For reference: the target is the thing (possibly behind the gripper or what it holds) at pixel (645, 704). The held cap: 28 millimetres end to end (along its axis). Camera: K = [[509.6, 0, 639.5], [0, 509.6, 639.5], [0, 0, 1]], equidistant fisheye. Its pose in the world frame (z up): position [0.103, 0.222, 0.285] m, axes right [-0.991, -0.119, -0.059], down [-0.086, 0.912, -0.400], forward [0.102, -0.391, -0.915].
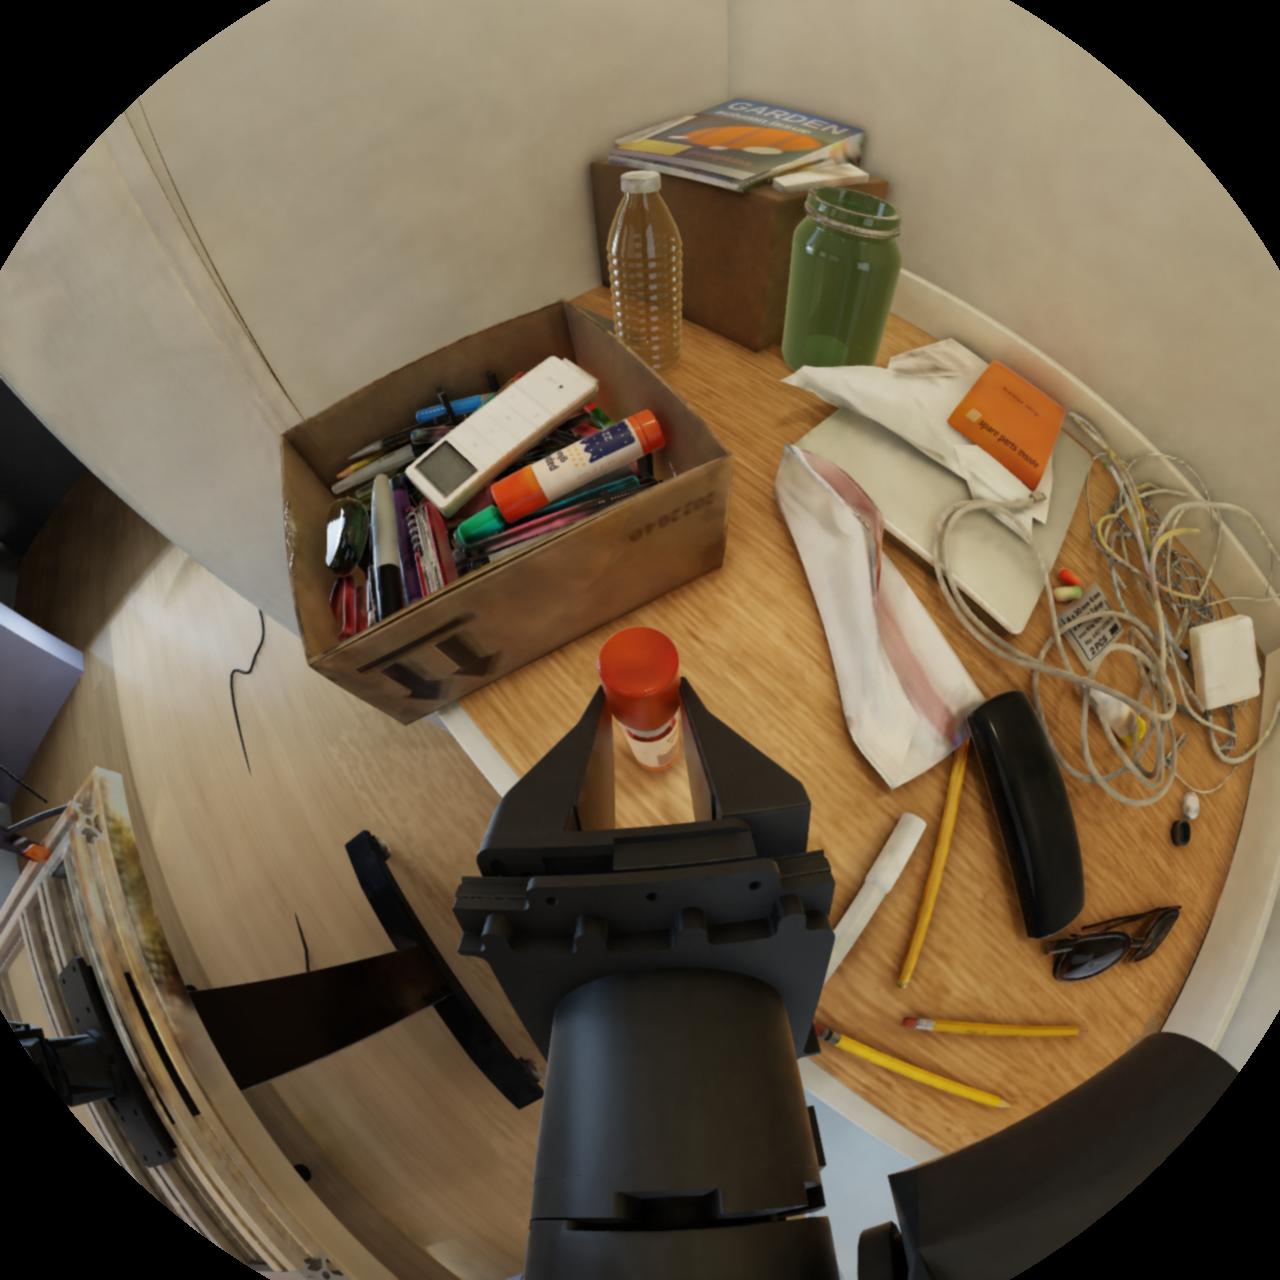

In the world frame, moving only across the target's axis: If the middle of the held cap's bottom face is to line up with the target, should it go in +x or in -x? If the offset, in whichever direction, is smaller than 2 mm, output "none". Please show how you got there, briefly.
Move right ≈ 0.1 mm, along [-0.96, -0.28, 0.00]
Move away from the camera ≈ 2.1 mm, along [0.28, -0.96, 0.00]
x: 0.1 × -0.96 + 2.1 × 0.28 = 0.5 mm
=> none

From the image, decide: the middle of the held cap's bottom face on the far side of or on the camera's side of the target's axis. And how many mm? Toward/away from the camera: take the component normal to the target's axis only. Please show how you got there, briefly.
Leading end at (644, 696), target at (645, 704)
Gap along the axis ≈ 18.1 mm
Pushed straight on, it lands at (646, 709)
Its miss has a component of 5.0 px towards the camera
Scale that way ≈ 2.4 px/mm
Offset = 5.0 / 2.4 = 2.1 mm
=> Camera's side, 2.1 mm

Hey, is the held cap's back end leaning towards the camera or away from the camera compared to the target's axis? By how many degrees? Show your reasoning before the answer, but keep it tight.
If it were straight, the held cap would be seen about 18° from end-on
It's seen about 26° from end-on
Its back end leans 26 - 18 = 8° away from the camera, so its leading end points towards the camera
=> Away, 8°

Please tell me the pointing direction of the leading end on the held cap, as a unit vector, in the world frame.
[-0.02, 0.15, -0.99]

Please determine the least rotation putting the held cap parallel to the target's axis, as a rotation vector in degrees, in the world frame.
[-9, -1, 0]

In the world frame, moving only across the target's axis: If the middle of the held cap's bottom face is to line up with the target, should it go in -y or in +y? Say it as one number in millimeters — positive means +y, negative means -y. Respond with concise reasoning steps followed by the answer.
Move right ≈ 0.1 mm, along [-0.96, -0.28, 0.00]
Move away from the camera ≈ 2.1 mm, along [0.28, -0.96, 0.00]
y: 0.1 × -0.28 + 2.1 × -0.96 = -2.0 mm
=> -2.0

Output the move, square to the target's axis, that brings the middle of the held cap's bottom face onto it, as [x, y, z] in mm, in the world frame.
[0.5, -2.0, 0.0]

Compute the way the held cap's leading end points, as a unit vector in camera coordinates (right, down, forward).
[0.06, 0.53, 0.84]
